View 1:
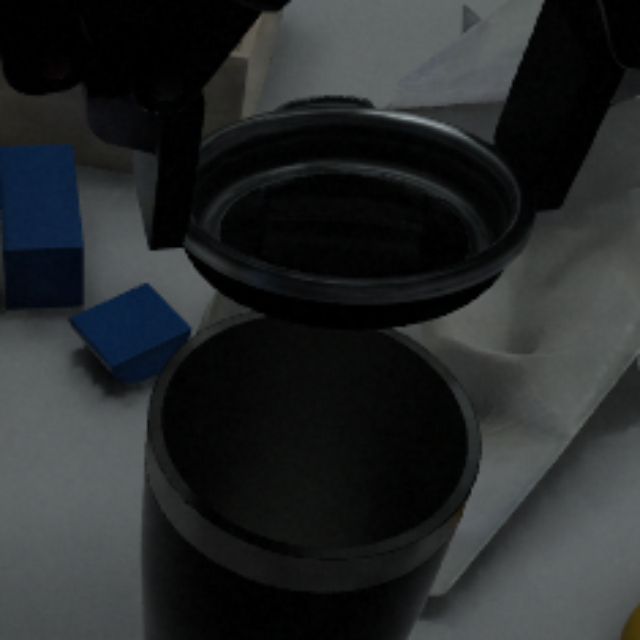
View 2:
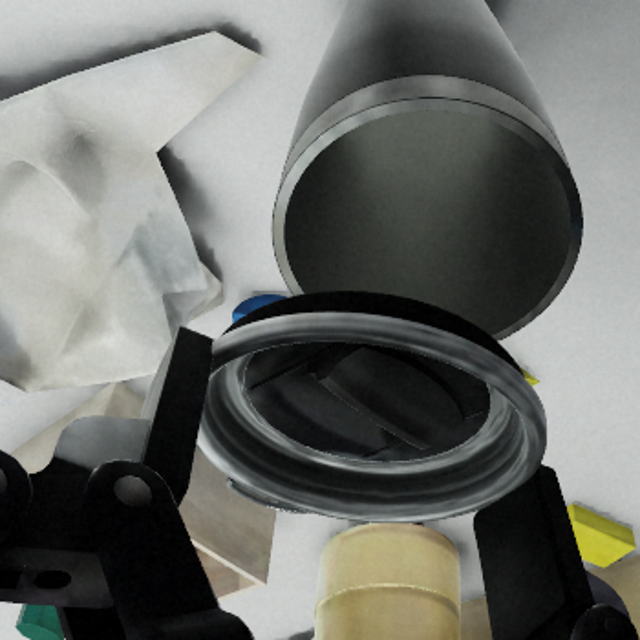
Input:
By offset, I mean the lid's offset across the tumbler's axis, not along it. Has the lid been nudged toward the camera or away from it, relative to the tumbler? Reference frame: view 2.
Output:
Away from it
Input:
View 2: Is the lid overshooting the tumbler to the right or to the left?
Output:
left
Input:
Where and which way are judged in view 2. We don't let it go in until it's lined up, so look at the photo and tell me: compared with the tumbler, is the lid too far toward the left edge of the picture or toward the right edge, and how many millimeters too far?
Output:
Toward the left edge, 12.8 mm
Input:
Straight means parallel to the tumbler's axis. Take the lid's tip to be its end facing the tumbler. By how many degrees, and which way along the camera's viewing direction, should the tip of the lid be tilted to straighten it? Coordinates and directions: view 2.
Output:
10° away from the camera
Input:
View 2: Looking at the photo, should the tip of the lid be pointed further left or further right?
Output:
It should be pointed further left.
